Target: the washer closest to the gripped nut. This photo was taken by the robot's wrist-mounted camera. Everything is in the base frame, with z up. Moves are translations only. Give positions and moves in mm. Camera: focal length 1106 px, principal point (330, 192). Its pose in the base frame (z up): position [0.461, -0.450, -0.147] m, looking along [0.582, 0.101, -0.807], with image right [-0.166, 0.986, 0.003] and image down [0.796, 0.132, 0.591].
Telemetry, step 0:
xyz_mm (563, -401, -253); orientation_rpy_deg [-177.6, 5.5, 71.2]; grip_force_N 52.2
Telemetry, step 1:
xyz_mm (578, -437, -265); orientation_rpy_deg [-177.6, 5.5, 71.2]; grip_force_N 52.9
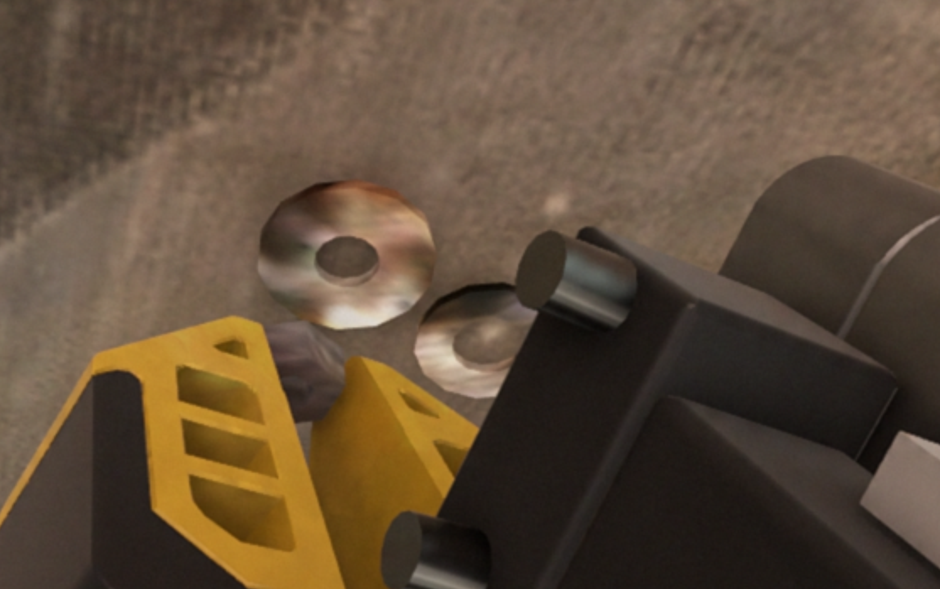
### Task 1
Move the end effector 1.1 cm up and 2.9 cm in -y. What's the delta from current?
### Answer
(0, -29, 11)
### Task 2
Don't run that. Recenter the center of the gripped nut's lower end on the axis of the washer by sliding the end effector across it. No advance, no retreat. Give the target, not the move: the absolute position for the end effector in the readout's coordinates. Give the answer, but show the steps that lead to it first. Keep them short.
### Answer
Now at (578, -437, -265)
Move by (-3, 9, 0)
x: 578 - 3 = 575
y: -437 + 9 = -428
z: -265 + 0 = -265
So: (575, -428, -265)
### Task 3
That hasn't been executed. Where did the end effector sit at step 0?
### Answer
(563, -401, -253)
